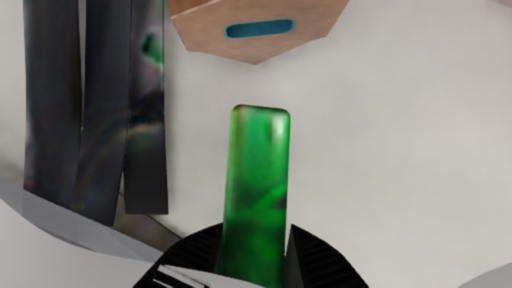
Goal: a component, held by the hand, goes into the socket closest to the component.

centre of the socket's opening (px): x=259, y=29
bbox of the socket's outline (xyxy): [225, 18, 295, 38]
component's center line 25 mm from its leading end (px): x=256, y=172
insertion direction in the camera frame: [-0.12, -0.99, 0.05]
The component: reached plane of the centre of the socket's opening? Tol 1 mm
no
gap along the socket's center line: 31 mm
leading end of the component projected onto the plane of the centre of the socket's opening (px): x=251, y=29
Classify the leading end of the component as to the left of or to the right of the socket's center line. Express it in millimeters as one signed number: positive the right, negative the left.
-3
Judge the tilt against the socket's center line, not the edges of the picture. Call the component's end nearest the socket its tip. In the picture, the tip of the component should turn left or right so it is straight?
left
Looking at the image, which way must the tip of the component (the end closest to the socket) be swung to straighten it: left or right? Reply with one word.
left
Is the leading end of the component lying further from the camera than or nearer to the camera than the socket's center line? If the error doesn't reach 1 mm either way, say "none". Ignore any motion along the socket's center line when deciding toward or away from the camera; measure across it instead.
none
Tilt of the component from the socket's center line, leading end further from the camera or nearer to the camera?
further
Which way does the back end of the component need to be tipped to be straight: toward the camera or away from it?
The back end needs to be tipped away from the camera.
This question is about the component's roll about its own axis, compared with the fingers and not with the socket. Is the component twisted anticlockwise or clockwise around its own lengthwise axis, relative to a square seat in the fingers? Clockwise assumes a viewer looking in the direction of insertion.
clockwise
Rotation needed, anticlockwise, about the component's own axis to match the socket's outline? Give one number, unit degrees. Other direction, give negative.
7
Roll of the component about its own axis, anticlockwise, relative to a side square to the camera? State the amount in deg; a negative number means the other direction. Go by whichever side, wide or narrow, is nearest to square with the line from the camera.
-9
